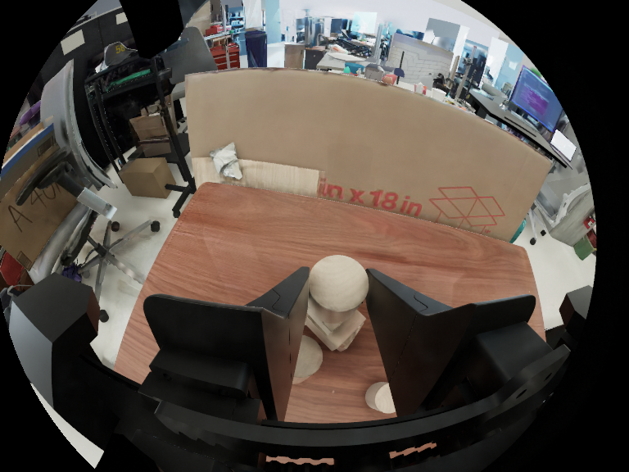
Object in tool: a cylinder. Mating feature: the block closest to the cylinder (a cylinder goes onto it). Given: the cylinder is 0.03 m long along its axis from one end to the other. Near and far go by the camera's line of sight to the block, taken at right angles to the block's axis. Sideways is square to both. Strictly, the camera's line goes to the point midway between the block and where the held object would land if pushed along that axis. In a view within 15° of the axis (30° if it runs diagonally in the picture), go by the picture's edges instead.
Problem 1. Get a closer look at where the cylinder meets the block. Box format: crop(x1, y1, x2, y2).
crop(250, 240, 370, 360)
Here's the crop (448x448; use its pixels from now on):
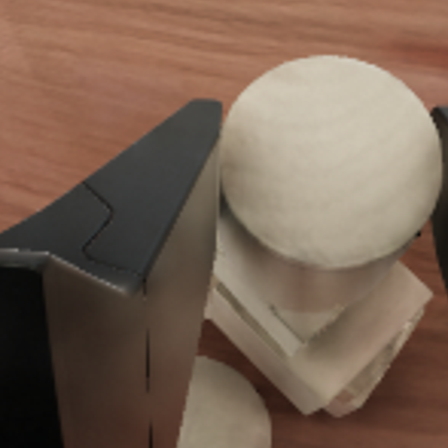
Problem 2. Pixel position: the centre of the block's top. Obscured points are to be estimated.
[306, 225]
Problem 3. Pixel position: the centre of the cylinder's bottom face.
[309, 224]
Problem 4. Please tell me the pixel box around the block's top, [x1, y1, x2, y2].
[183, 115, 424, 346]
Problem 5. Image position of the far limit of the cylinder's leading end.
[343, 148]
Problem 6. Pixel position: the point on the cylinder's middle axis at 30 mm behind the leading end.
[333, 155]
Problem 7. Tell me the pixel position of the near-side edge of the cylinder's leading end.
[271, 305]
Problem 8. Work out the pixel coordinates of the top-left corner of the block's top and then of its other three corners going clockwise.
[183, 216], [308, 115], [424, 231], [303, 346]
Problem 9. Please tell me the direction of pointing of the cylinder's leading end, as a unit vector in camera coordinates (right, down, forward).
[-0.03, 0.55, 0.83]
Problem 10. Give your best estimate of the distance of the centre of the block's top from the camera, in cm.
14.1 cm
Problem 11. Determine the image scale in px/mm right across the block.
5.9
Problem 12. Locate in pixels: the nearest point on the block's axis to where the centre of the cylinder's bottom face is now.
[313, 209]
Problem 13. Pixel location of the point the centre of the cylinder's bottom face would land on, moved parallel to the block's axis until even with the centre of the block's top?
[302, 239]
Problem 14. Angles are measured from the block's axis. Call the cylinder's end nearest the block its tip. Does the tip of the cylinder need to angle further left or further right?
Further left
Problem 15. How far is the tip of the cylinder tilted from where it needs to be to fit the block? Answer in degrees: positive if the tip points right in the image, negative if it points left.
+2°
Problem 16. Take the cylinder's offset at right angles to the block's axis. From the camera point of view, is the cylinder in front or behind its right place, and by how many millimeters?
In front, 2.6 mm
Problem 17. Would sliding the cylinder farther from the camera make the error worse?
No
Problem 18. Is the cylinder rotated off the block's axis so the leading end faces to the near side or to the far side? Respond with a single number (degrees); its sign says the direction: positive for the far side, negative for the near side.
2
